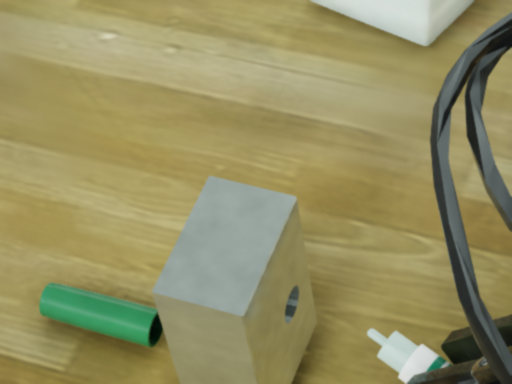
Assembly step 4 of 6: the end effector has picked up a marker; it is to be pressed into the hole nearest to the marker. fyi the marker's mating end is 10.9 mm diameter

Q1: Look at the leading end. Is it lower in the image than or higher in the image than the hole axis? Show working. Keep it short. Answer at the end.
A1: Leading end at [368, 330], hole at [292, 304]
Gap along the axis ≈ 28.1 mm
Pushed straight in, it lands at [291, 310]
Its miss has a component of 5.9 px toward the bottom of the picture
Scale that way ≈ 2.89 px/mm
Offset = 5.9 / 2.89 = 2.0 mm
So: lower
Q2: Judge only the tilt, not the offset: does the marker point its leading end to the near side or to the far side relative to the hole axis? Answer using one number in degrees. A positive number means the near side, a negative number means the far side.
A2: 3
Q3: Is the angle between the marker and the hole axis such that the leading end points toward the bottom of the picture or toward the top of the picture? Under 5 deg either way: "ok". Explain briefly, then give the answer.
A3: Leading end at [368, 330]
20 mm back along its center line: [415, 364]
If it were straight, that would be at [424, 345]
The difference has a component of 21.1 px toward the bottom of the picture
At about 2.97 px/mm, that's 21.1 / 2.97 = 7.1 mm
Its back end leans asin(7.1 / 20) = 21° that way, so its leading end points toward the top of the picture
So: up
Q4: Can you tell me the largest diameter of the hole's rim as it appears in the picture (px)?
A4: 39 px
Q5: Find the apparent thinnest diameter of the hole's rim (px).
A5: 10 px
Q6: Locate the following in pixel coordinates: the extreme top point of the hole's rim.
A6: [296, 285]
